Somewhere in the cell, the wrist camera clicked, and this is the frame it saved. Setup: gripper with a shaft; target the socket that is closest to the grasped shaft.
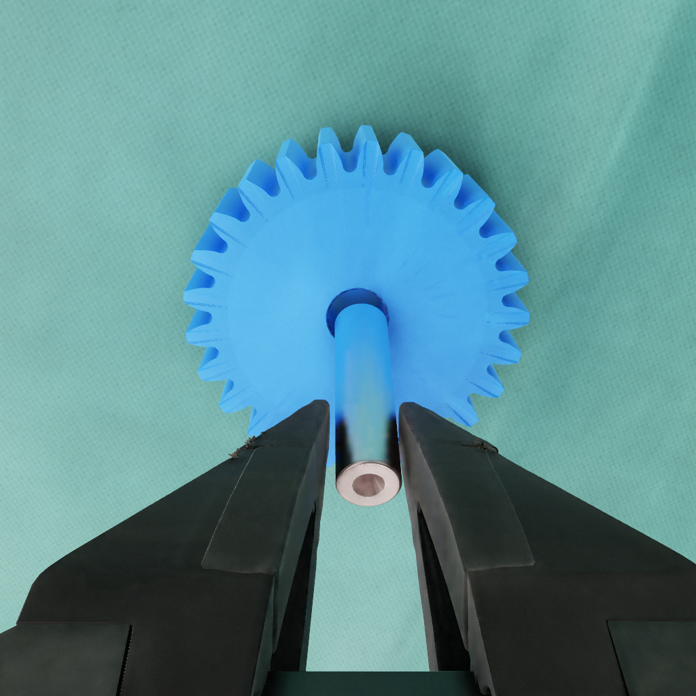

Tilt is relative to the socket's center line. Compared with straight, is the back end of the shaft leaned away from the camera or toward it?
Away from the camera
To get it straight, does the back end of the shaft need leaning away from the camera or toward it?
Toward the camera
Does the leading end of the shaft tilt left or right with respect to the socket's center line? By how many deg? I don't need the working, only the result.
Right, 2 degrees
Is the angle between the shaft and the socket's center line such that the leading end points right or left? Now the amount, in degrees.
Right, 2 degrees
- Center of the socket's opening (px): (357, 318)
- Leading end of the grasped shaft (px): (360, 324)
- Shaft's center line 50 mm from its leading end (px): (368, 485)
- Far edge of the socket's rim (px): (360, 345)
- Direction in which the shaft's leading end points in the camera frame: [-0.02, -0.60, 0.80]
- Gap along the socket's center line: 4.1 mm
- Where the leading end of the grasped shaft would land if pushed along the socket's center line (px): (360, 318)
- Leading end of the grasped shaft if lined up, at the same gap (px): (358, 324)
